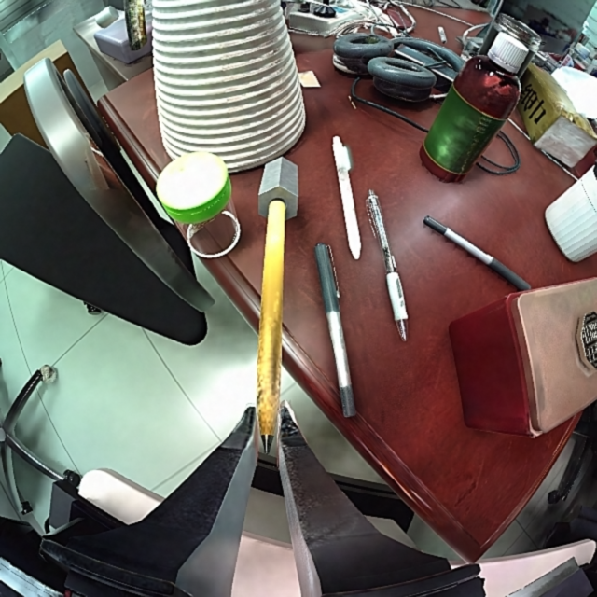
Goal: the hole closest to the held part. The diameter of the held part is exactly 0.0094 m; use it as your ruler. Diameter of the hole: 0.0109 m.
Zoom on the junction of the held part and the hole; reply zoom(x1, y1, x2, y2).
zoom(230, 160, 330, 260)
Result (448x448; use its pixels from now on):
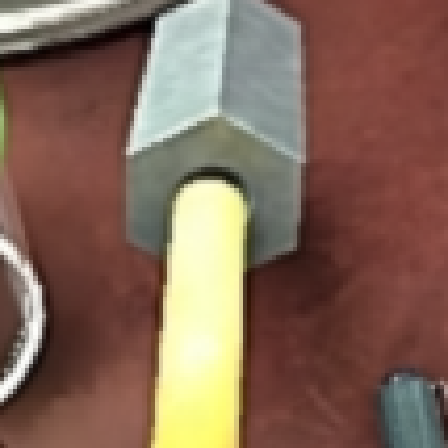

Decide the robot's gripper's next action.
Tilt the held part's rear end 8 degrees toward the viewer, pivoting on its leading end. Then slide it straight in.

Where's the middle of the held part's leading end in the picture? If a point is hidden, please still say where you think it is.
(210, 208)

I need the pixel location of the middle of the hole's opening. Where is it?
(213, 202)

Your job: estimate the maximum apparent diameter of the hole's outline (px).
81 px

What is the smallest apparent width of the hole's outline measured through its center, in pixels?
70 px

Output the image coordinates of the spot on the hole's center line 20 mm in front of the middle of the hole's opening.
(206, 279)

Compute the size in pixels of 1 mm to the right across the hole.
7.4

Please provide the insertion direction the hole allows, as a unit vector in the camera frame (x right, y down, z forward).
[-0.01, -0.73, 0.69]

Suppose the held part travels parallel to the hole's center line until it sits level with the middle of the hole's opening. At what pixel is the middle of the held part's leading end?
(210, 199)

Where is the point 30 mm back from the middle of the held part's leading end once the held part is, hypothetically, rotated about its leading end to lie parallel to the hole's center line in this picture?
(198, 334)
